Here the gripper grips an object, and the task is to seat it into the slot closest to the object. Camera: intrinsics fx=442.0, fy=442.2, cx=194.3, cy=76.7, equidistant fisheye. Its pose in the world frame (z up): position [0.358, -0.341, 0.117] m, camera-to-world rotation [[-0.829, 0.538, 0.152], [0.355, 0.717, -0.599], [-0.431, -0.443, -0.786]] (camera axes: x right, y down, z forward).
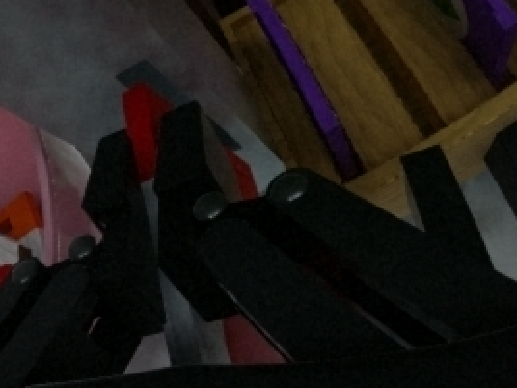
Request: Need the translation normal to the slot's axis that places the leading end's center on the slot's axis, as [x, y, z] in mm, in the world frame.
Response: [-0.5, 0.0, 1.5]

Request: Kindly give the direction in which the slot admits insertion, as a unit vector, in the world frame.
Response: [-0.07, -1.00, 0.00]

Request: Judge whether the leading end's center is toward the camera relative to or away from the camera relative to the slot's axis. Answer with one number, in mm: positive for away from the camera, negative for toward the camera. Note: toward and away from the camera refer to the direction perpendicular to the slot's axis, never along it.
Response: +1.6

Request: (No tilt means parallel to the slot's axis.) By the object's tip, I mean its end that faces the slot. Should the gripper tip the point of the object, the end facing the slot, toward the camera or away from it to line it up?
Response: Toward the camera

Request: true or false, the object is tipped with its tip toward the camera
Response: false
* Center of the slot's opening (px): [191, 119]
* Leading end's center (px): [196, 135]
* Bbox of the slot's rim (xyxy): [113, 58, 243, 158]
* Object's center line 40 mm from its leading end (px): [244, 314]
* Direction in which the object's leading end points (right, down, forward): [-0.22, -0.75, 0.62]
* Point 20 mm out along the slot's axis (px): [220, 200]
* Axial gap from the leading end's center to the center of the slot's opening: 3.5 mm
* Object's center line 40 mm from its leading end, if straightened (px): [260, 310]
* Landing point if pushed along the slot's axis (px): [192, 123]
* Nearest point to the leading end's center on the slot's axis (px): [195, 132]
